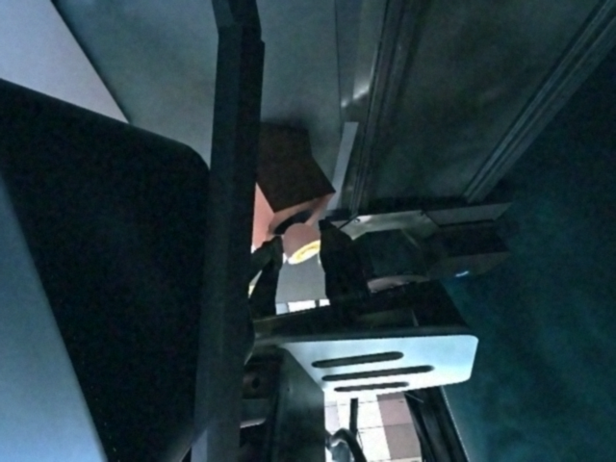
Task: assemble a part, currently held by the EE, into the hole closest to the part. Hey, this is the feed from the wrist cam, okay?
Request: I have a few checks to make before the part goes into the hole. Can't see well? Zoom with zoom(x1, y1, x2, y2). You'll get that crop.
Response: zoom(260, 180, 360, 280)
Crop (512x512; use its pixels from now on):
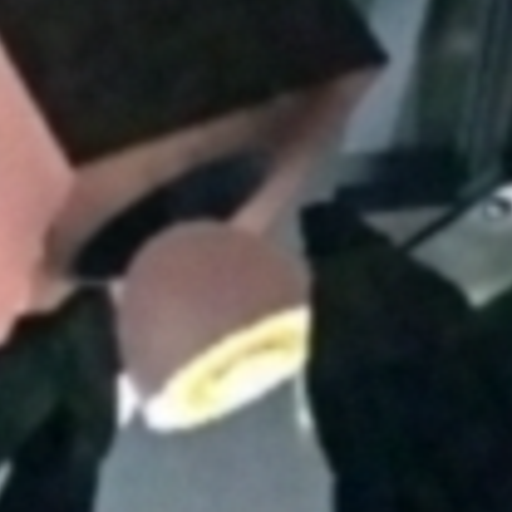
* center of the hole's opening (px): (172, 221)
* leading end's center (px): (166, 238)
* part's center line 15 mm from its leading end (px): (204, 304)
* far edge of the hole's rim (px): (187, 247)
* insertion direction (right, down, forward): [-0.50, -0.83, 0.23]
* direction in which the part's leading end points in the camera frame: [-0.48, -0.79, 0.37]
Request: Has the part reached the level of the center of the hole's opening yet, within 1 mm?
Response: yes
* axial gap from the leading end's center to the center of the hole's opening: 0.8 mm
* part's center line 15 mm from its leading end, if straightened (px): (206, 307)
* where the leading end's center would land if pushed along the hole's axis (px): (163, 234)
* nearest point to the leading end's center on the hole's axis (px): (175, 225)
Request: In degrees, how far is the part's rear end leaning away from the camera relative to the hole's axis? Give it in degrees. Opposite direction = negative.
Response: -8.7
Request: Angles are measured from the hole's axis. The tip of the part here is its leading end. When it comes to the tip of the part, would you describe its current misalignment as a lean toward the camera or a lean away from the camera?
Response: Away
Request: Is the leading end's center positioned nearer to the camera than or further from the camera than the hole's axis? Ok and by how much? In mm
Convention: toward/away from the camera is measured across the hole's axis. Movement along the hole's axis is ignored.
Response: Unclear from this view: somewhere between 5.0 mm nearer and 8.0 mm further. A closer look or another angle would help.
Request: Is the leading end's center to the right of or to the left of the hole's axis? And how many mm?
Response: 2.6 mm left
